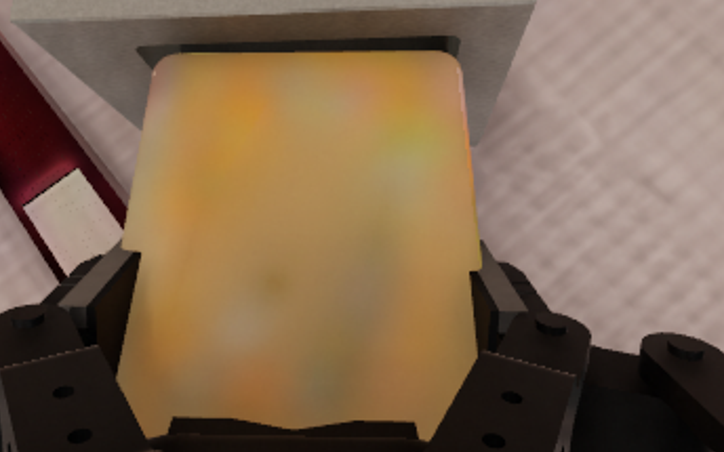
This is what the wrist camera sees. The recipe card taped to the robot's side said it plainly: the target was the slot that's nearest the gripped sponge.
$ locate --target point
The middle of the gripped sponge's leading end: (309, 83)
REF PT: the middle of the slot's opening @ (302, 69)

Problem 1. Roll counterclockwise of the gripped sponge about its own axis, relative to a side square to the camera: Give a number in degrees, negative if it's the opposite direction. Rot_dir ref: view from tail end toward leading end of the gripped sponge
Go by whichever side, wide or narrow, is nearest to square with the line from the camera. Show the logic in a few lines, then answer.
Across its leading end, its midline runs from (169, 84) to (452, 82)
Square to the camera, that would run from (167, 78) to (450, 89)
So it's rolled about 5° counterclockwise
So: 5
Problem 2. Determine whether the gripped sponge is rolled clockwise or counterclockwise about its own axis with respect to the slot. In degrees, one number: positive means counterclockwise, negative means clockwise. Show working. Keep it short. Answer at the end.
Across its leading end, its midline runs from (169, 84) to (452, 82)
Matched to the slot, that would run from (171, 89) to (453, 78)
So it's rolled about 3° clockwise
So: -3
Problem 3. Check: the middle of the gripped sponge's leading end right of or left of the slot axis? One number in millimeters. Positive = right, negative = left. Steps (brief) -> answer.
Leading end at (309, 83), slot at (302, 69)
Gap along the axis ≈ 3.6 mm
Pushed straight in, it lands at (309, 70)
Its miss has a component of 7.6 px right
Scale that way ≈ 3.87 px/mm
Offset = 7.6 / 3.87 = 2.0 mm
So: 2.0
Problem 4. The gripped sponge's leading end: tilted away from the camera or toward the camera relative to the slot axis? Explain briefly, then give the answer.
If it were straight, the gripped sponge would be seen about 69° from end-on
It's seen about 56° from end-on
Its tail end leans 69 - 56 = 13° toward the camera, so its leading end points away from the camera
So: away
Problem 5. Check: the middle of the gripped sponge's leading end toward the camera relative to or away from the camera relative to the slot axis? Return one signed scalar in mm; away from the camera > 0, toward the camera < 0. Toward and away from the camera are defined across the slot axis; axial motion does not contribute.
0.6
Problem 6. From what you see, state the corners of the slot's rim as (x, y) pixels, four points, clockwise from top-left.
(131, 46), (462, 34), (450, 90), (176, 97)
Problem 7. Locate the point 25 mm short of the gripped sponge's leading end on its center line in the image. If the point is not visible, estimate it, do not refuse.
(306, 170)
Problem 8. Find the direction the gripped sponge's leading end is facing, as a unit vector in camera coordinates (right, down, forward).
[0.02, -0.86, 0.51]
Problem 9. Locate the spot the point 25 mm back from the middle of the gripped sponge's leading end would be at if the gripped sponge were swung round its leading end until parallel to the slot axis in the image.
(307, 178)
